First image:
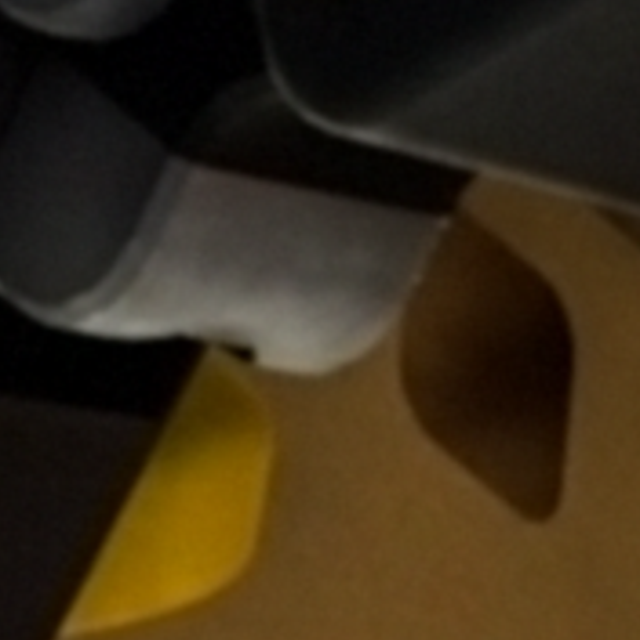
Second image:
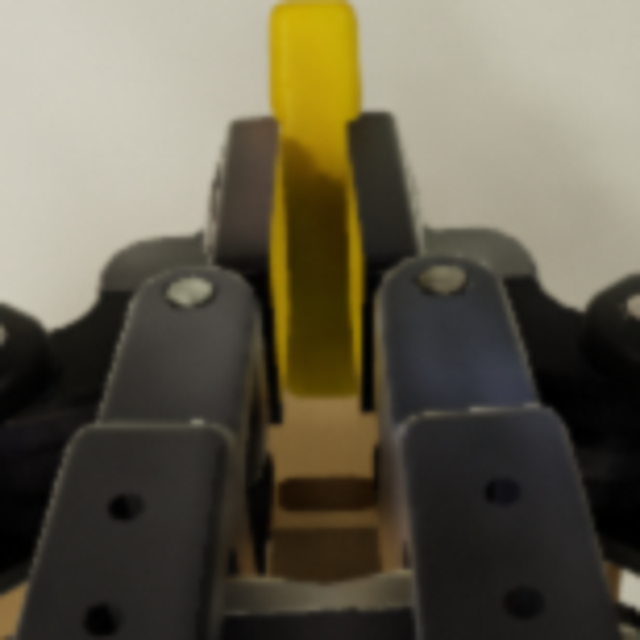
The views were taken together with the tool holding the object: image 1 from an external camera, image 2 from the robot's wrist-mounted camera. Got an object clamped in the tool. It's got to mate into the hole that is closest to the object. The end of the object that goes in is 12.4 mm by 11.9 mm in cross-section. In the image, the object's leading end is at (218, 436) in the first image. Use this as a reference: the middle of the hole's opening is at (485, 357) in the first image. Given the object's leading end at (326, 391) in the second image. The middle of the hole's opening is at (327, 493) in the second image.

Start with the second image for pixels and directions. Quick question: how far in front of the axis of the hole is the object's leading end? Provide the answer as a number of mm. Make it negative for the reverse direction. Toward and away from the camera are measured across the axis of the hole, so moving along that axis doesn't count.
-0.3

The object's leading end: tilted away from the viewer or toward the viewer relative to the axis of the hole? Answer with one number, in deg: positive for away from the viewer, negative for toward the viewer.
1

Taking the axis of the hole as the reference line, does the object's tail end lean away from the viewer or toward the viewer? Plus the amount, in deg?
Toward, 1 degree

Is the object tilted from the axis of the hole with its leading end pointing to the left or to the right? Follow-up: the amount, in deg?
Right, 1 degree

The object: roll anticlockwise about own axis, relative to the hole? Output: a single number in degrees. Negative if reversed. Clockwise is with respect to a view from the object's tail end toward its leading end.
-6

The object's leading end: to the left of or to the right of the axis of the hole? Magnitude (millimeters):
Right, 0.1 mm
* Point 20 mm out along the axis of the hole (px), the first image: (135, 456)
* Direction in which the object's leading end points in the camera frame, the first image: [0.77, -0.25, 0.59]
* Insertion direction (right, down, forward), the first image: [0.78, -0.26, 0.57]
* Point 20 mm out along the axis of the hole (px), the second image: (325, 358)
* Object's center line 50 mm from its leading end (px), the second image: (313, 26)
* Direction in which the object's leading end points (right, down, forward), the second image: [0.04, 0.98, 0.18]
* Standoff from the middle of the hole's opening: 15.2 mm
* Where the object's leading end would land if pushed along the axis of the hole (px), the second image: (328, 492)
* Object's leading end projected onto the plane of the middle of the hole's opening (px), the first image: (483, 361)
